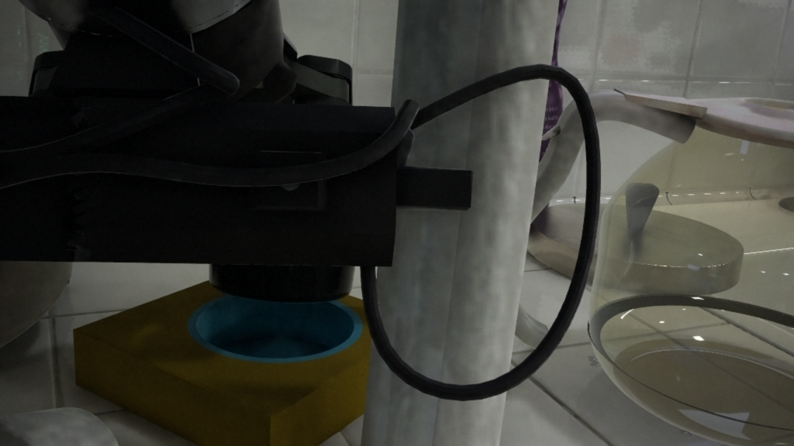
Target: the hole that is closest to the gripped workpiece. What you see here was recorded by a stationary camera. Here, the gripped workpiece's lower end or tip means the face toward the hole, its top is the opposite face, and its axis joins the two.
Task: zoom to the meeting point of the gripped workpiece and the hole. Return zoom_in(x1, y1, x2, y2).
zoom_in(130, 156, 420, 446)
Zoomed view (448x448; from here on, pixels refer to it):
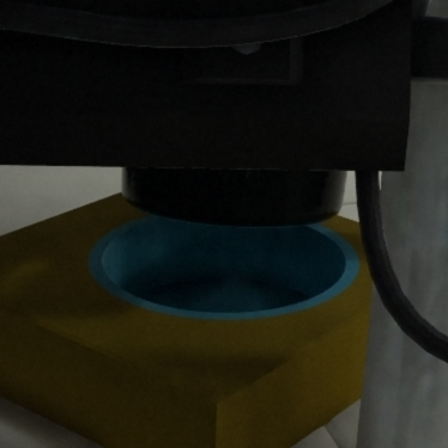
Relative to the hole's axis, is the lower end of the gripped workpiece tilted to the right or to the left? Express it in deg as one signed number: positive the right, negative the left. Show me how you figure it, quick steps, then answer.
Lower end at x=232, y=206
10 mm back along its center line: x=235, y=176
If it were straight, that would be at x=233, y=177
The difference has a component of 1.3 px to the right
At about 3.16 px/mm, that's 1.3 / 3.16 = 0.4 mm
Its top leans asin(0.4 / 10) = 2° that way, so its lower end points to the left
Final answer: -2
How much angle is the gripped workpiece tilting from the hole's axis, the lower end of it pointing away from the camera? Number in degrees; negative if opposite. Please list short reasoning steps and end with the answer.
Lower end at x=232, y=206
10 mm back along its center line: x=235, y=176
If it were straight, that would be at x=233, y=177
The difference has a component of 2.1 px further from the camera
At about 1.11 px/mm, that's 2.1 / 1.11 = 1.9 mm
Its top leans asin(1.9 / 10) = 11° that way, so its lower end points nearer to the camera
Final answer: -11
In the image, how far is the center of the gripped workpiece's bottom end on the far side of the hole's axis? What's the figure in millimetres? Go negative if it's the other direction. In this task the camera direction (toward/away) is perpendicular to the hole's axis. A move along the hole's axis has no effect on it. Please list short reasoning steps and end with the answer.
Lower end at x=232, y=206, hole at x=225, y=257
Gap along the axis ≈ 11.7 mm
Pushed straight in, it lands at x=231, y=240
Its miss has a component of 17.2 px further from the camera
Scale that way ≈ 1.29 px/mm
Offset = 17.2 / 1.29 = 13.3 mm
Final answer: +13.3
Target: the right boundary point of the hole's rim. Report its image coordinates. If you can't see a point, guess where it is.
x=345, y=259
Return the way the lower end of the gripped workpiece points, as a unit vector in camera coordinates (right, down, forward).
[-0.09, 0.99, 0.10]
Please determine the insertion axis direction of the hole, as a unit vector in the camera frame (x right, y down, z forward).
[-0.07, 0.95, 0.29]
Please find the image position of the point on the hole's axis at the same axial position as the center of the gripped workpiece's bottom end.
x=226, y=223
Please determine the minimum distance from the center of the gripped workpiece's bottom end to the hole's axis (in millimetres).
13.5
